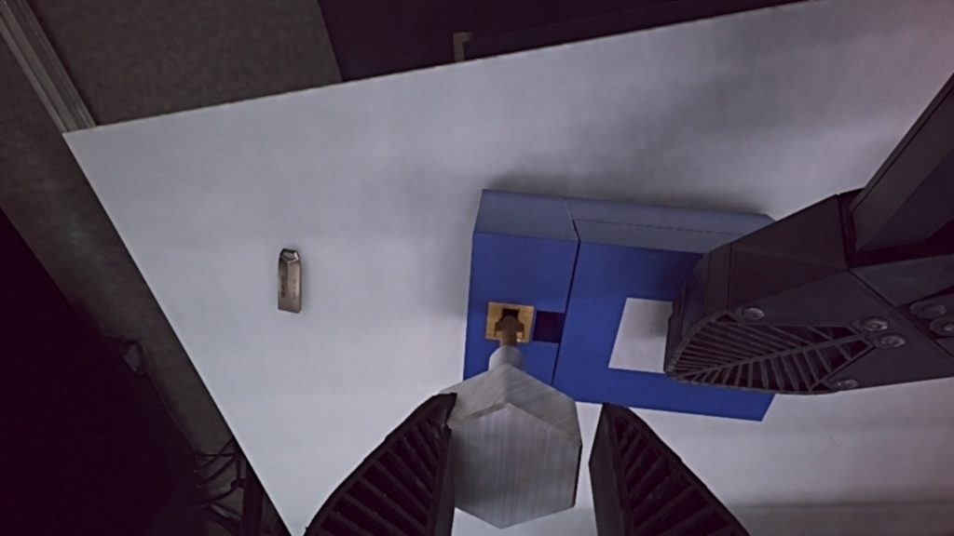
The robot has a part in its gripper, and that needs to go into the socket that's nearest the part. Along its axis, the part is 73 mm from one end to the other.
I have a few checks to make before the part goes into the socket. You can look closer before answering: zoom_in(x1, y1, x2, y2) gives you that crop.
zoom_in(440, 260, 590, 410)
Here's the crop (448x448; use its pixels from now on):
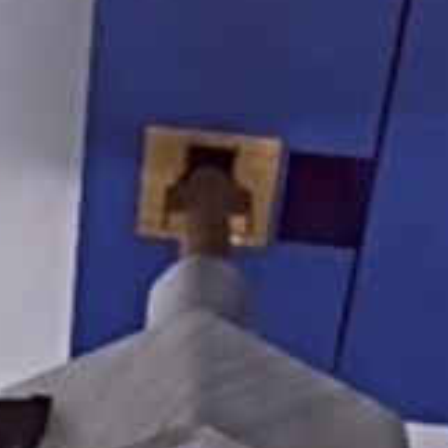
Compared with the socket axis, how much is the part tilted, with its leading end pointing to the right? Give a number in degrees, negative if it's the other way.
1
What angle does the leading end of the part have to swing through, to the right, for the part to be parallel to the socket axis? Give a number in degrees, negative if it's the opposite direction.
-1
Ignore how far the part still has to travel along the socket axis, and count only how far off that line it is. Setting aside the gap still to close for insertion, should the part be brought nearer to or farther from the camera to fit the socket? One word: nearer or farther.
farther
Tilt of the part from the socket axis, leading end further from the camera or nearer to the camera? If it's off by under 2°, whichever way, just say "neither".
further
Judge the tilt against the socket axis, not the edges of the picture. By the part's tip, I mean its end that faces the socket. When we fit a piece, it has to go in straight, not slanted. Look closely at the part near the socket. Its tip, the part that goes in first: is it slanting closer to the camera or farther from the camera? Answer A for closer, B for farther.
B
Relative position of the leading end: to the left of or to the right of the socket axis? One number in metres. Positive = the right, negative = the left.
0.0003
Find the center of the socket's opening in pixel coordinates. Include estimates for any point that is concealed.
(207, 189)
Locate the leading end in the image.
(209, 175)
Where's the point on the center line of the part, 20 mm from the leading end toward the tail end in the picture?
(205, 261)
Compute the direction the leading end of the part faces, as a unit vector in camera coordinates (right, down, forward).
[0.09, -0.40, 0.91]
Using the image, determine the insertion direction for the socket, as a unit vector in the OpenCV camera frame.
[0.08, -0.46, 0.88]
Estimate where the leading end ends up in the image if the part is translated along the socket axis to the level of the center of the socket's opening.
(209, 164)
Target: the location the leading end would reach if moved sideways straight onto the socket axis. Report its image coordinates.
(207, 200)
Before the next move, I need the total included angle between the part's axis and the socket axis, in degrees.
4
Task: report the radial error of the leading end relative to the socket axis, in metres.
0.0040
